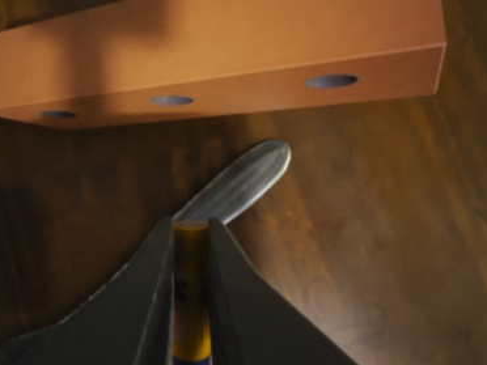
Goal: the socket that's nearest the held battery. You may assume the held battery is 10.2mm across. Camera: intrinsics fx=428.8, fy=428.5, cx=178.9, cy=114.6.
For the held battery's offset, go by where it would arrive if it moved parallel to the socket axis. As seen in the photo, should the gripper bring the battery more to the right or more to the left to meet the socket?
It should bring it more to the left.
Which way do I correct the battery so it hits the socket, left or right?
left
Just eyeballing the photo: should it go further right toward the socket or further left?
It should go further left.
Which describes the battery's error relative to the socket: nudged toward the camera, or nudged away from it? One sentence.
It's nudged toward the camera.
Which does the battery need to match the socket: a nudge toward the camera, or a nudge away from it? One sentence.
It needs a nudge away from the camera.
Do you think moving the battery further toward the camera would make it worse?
Yes
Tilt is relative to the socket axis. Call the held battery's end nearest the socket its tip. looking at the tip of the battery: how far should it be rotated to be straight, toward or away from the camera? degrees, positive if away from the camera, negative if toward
+10°
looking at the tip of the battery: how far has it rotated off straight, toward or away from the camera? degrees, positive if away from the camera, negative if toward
-10°
